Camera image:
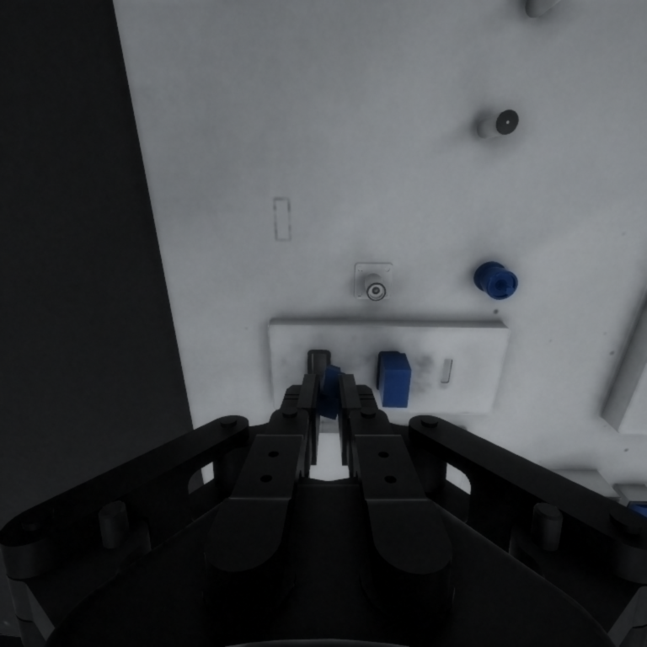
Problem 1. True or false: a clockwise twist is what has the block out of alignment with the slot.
True

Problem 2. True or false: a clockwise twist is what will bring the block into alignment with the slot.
False

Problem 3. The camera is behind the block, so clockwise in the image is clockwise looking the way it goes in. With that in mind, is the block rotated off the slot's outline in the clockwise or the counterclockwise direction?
It's rotated off in the clockwise direction.

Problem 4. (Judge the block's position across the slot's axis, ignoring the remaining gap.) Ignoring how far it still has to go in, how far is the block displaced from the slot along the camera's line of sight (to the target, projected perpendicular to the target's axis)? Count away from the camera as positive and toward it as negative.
+1.8 mm

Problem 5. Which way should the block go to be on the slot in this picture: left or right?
left

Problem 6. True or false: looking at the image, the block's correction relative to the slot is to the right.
False

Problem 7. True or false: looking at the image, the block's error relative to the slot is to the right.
True

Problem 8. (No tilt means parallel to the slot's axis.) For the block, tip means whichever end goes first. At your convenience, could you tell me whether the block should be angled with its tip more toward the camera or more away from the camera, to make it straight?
Toward

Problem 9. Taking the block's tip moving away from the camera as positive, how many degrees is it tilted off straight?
10°

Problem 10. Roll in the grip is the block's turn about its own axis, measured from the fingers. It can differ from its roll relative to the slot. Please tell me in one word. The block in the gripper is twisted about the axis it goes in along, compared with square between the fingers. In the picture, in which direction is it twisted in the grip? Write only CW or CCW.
CW
